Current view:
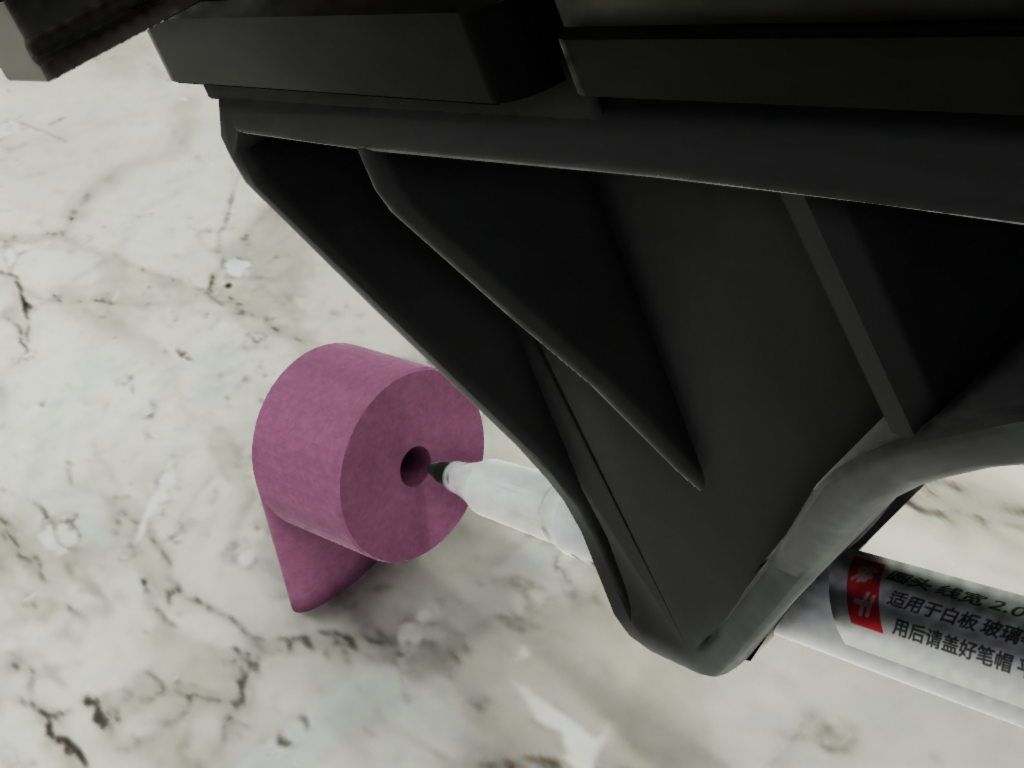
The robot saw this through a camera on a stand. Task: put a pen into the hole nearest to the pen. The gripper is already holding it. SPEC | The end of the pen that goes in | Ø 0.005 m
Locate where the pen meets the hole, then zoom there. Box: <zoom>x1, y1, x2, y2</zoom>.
<zoom>280, 350, 570, 640</zoom>
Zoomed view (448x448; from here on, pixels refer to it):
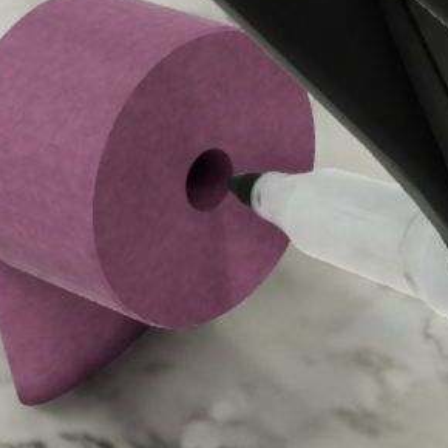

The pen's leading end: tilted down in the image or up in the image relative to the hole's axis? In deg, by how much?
down, 1 degree

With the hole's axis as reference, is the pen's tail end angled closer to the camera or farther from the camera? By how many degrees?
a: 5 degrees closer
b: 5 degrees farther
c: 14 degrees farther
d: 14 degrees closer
d

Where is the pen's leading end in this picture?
(231, 182)

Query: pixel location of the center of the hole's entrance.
(209, 180)

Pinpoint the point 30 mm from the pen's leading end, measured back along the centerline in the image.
(416, 242)

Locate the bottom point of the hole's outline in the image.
(198, 210)

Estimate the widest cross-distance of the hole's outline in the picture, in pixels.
65 px

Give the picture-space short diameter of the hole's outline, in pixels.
44 px

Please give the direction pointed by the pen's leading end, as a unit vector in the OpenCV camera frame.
[-0.57, -0.12, 0.82]

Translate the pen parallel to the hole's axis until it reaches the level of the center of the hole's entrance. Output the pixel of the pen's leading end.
(211, 175)
